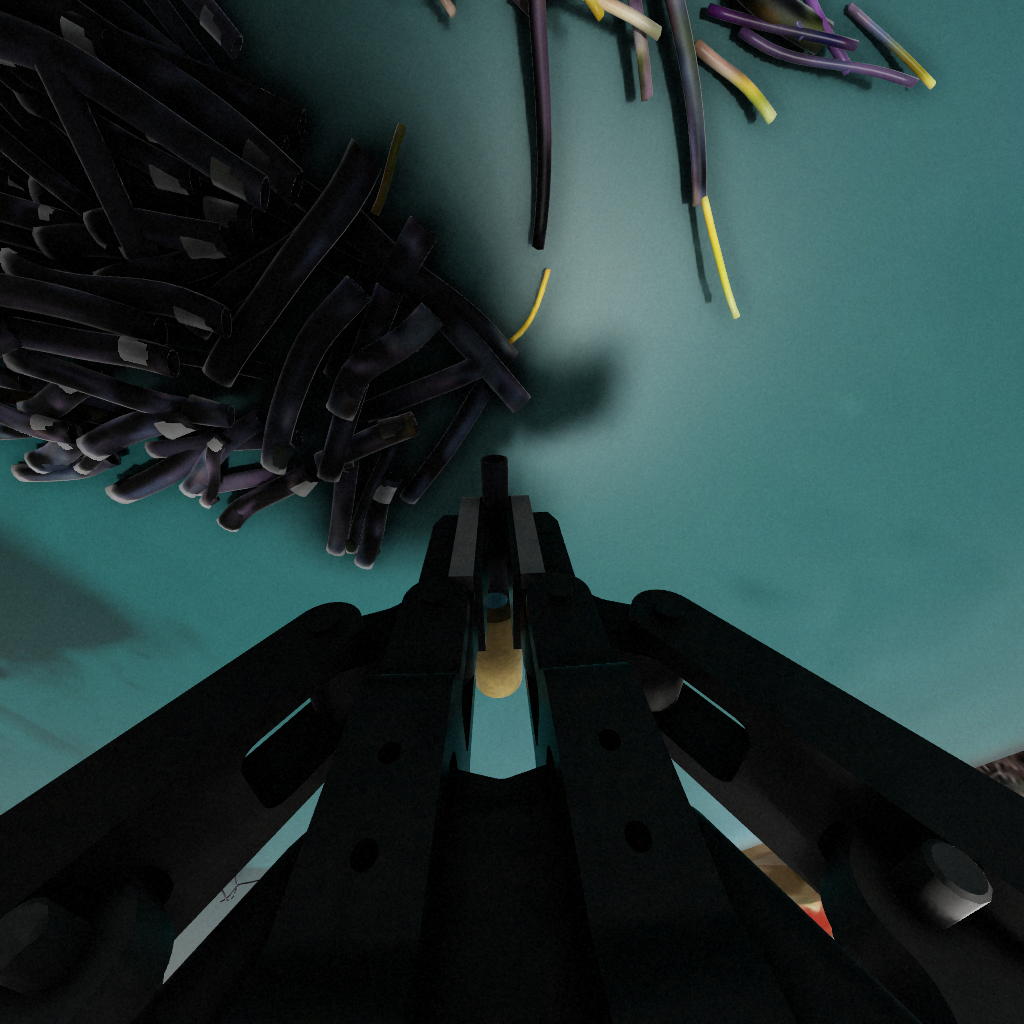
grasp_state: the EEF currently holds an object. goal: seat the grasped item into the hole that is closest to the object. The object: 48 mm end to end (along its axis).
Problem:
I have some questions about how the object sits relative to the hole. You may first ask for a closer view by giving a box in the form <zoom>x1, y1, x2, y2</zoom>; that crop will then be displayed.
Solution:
<zoom>450, 500, 570, 620</zoom>
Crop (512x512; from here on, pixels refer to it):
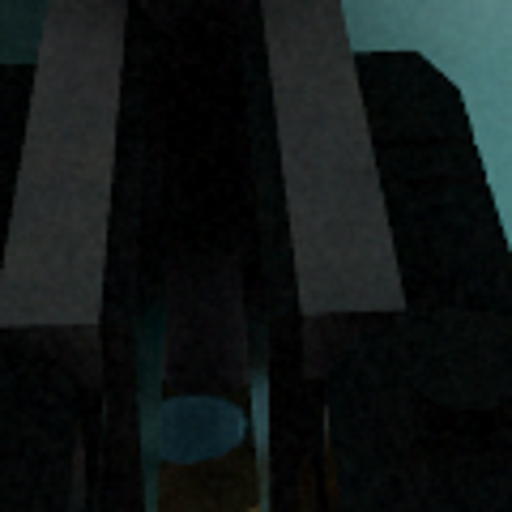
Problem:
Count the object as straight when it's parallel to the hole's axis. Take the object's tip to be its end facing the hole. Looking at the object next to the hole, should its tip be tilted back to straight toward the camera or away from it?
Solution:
Its tip should be tilted back toward the camera.
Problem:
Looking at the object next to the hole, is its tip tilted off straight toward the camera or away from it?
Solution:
Its tip is tilted off away from the camera.
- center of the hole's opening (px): (188, 428)
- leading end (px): (207, 373)
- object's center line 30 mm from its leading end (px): (196, 66)
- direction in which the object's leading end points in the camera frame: [0.00, 0.78, 0.62]
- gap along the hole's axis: 4 mm
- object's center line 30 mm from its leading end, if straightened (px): (192, 50)
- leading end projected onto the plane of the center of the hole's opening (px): (208, 405)
